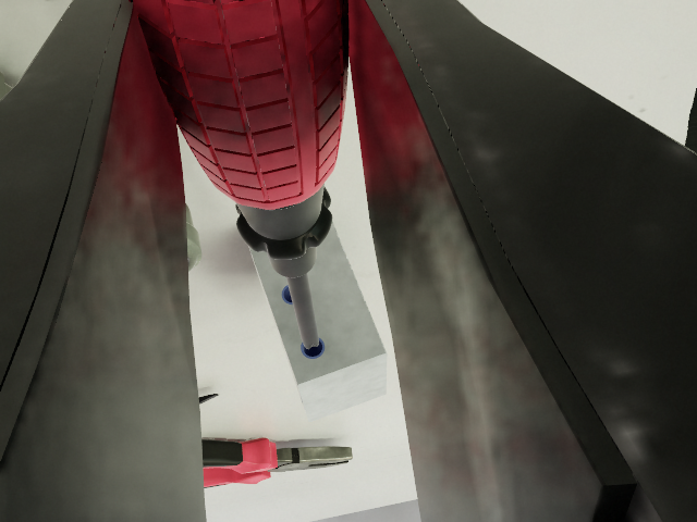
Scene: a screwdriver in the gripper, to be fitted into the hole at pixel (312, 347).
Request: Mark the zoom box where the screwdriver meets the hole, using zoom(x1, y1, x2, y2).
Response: zoom(240, 270, 430, 460)
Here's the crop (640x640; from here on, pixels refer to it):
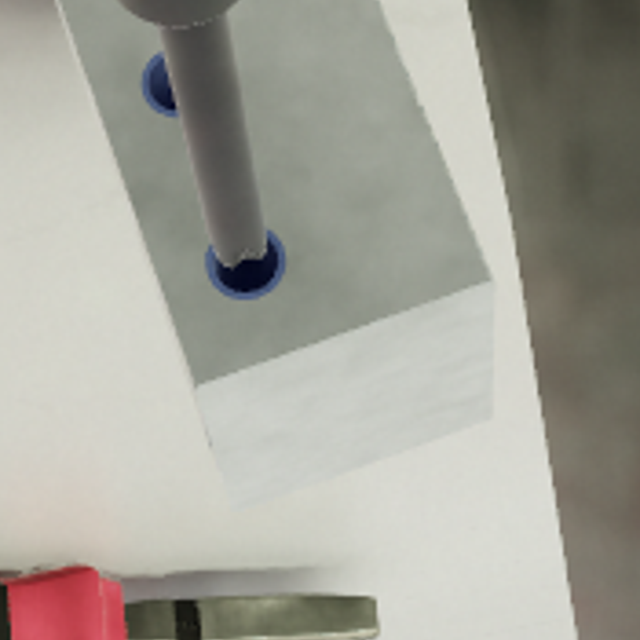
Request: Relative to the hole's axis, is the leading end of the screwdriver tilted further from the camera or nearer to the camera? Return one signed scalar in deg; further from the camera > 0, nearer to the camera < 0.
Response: 6
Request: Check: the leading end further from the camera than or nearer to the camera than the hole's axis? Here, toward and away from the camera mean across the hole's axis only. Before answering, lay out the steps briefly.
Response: Leading end at (241, 252), hole at (245, 261)
Gap along the axis ≈ 27.7 mm
Pushed straight in, it lands at (265, 361)
Its miss has a component of 101.8 px nearer to the camera
Scale that way ≈ 10.55 px/mm
Offset = 101.8 / 10.55 = 9.6 mm
Answer: Nearer
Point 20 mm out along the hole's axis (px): (227, 178)
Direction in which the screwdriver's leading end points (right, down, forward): [0.01, 0.35, 0.94]
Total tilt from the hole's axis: 6°
